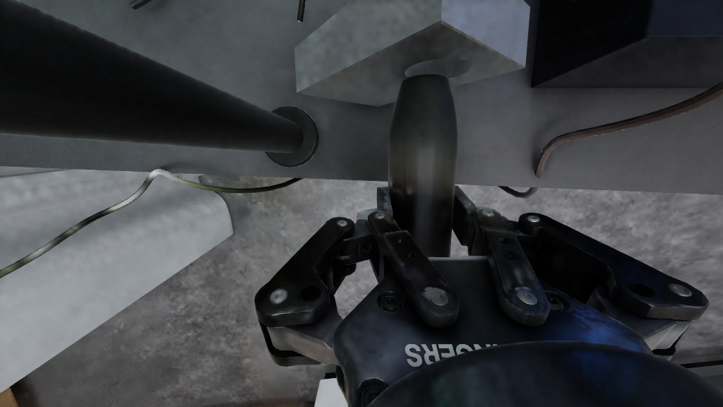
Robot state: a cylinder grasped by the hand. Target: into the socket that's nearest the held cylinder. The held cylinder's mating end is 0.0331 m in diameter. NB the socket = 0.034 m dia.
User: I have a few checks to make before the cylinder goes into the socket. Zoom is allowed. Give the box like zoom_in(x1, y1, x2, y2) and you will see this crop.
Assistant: zoom_in(300, 0, 600, 300)
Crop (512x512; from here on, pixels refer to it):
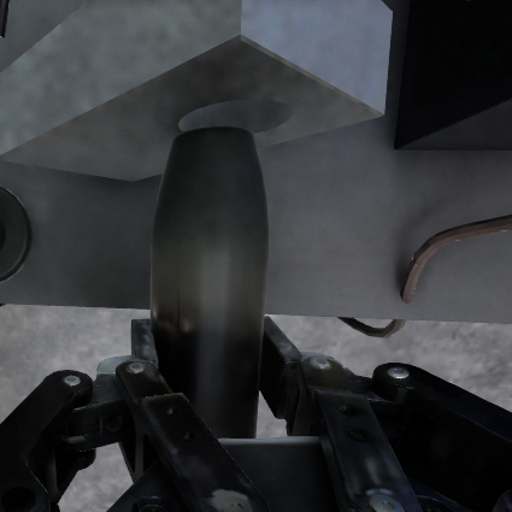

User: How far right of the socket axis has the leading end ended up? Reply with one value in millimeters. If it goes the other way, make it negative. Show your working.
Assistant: Leading end at (212, 133), socket at (233, 120)
Gap along the axis ≈ 3.2 mm
Pushed straight in, it lands at (212, 122)
Its miss has a component of 21.3 px left
Scale that way ≈ 3.31 px/mm
Offset = 21.3 / 3.31 = 6.4 mm
So: -6.4

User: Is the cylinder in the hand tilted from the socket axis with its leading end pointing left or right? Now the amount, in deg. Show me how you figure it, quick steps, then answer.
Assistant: Leading end at (212, 133)
50 mm back along its center line: (206, 291)
If it were straight, that would be at (208, 292)
The difference has a component of 2.6 px left
At about 3.01 px/mm, that's 2.6 / 3.01 = 0.9 mm
Its rear end leans asin(0.9 / 50) = 1° that way, so its leading end points right
So: right, 1°

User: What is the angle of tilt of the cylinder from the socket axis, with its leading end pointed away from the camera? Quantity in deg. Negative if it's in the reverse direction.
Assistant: -6
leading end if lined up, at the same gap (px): (233, 131)
